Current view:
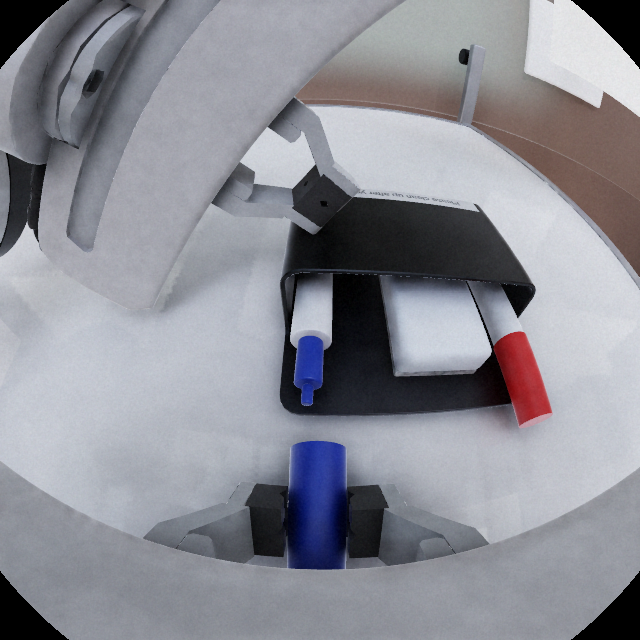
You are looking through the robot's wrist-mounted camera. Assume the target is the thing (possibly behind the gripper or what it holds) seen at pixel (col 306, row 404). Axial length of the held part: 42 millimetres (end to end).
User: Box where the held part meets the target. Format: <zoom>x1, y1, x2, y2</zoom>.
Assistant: <zoom>240, 370, 430, 560</zoom>
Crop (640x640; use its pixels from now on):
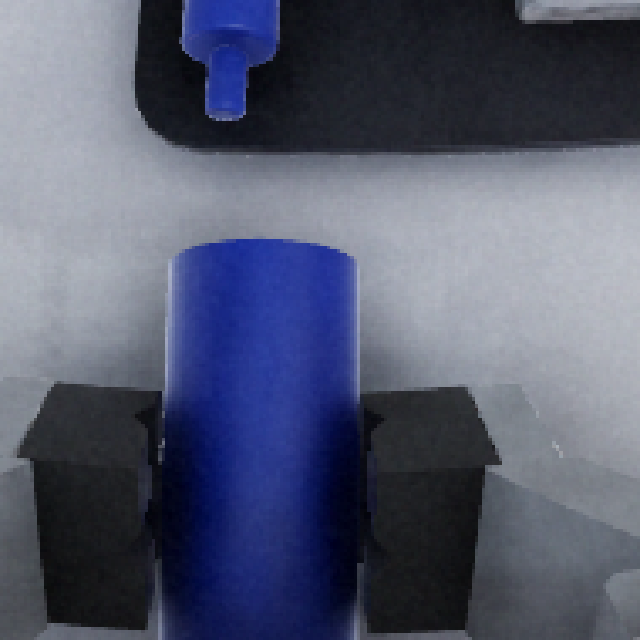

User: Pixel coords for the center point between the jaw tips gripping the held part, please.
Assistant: x=260, y=446

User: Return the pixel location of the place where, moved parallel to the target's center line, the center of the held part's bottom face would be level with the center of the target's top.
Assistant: x=267, y=111

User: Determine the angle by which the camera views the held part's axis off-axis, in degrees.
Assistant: 71

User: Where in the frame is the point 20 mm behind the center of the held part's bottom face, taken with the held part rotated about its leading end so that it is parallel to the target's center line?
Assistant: x=259, y=465

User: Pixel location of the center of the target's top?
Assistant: x=224, y=116

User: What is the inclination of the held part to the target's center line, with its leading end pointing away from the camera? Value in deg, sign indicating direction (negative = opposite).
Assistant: 7

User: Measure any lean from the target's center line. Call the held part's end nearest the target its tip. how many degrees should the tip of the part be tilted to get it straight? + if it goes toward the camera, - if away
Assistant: +7°

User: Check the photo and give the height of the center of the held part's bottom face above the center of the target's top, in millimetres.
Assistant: 17.6

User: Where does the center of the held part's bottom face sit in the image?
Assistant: x=264, y=270

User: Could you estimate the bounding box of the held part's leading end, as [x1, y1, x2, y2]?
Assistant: [169, 238, 359, 297]
